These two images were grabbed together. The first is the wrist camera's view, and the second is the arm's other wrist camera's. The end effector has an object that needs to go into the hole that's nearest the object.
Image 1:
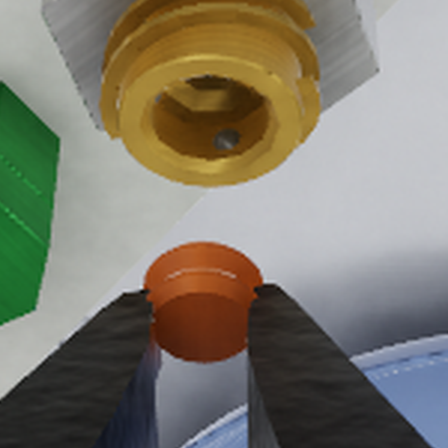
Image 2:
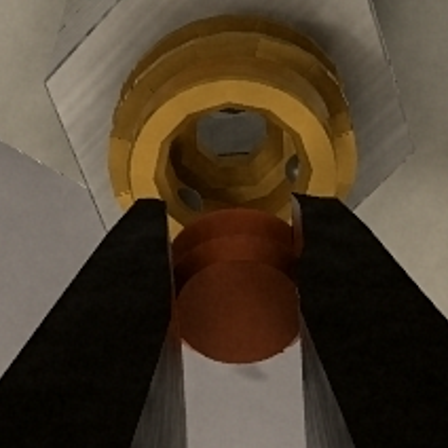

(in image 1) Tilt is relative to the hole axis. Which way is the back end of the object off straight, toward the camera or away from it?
Toward the camera, by 4°.
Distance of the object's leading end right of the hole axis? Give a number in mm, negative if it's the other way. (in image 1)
-0.2
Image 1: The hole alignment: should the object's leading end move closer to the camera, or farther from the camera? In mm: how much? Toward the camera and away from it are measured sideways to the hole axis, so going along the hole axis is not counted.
Closer, 2.0 mm
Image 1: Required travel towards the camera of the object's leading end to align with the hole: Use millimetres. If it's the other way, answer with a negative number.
2.0
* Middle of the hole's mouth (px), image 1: [209, 124]
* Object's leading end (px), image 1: [204, 276]
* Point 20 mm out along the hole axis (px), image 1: [206, 267]
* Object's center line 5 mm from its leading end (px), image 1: [202, 313]
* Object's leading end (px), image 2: [237, 261]
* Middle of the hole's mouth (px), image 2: [232, 175]
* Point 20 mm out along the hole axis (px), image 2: [235, 285]
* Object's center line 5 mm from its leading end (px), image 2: [238, 297]
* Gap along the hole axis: 19.5 mm
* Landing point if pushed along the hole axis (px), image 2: [234, 156]
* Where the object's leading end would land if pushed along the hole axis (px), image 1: [207, 137]
